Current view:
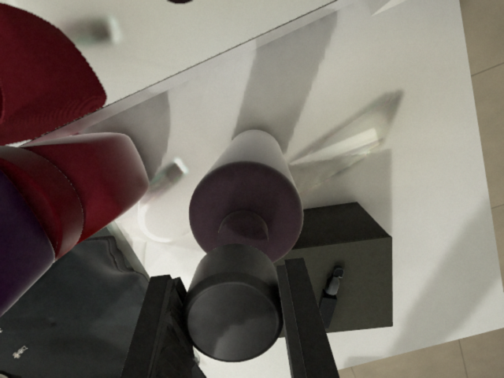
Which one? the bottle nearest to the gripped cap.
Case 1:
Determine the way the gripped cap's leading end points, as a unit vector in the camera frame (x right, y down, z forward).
[-0.01, -0.23, 0.97]
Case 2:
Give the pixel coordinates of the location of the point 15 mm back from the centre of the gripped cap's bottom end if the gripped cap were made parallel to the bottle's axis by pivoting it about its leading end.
[232, 309]
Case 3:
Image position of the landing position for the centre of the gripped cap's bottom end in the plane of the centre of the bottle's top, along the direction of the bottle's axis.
[240, 248]
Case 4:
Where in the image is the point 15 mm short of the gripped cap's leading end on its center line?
[233, 306]
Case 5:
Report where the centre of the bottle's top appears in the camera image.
[242, 243]
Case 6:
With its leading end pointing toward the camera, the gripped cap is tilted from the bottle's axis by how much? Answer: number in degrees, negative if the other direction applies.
-5.1
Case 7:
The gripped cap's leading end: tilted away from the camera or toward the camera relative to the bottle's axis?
away
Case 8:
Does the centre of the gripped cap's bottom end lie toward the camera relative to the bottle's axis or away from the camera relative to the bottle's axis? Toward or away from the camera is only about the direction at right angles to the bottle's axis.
away
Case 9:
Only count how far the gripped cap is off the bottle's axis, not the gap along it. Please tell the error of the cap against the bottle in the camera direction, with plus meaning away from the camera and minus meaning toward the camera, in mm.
+3.1 mm
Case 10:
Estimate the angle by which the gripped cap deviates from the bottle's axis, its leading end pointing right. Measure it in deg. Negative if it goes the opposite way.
-1.8
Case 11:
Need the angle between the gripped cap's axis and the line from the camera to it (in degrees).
33.3
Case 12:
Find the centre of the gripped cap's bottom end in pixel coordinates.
[236, 281]
